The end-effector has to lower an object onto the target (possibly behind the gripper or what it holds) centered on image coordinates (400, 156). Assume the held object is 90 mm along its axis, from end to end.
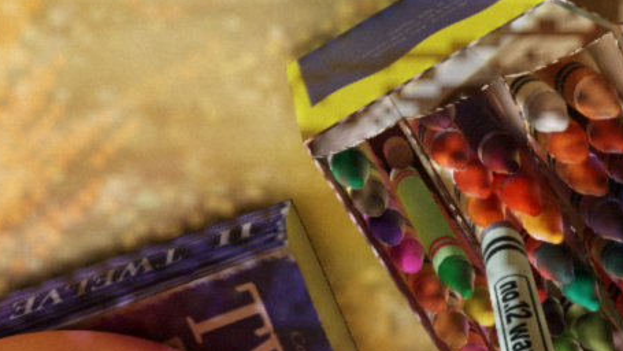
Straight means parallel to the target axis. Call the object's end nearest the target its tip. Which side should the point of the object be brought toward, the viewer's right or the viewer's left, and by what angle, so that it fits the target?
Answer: The viewer's left, 8°

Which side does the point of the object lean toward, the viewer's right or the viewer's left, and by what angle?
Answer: The viewer's right, 8°

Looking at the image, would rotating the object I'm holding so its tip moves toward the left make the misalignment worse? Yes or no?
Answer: No

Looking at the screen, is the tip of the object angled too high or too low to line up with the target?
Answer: Too high

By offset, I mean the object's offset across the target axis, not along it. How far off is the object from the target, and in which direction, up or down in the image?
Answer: 9 mm up

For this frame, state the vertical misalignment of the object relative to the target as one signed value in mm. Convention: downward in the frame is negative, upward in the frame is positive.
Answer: +9 mm

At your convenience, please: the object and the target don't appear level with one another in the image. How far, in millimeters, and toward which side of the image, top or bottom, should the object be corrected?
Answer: Toward the bottom, 9 mm

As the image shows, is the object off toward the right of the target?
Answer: Yes

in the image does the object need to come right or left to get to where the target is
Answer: left
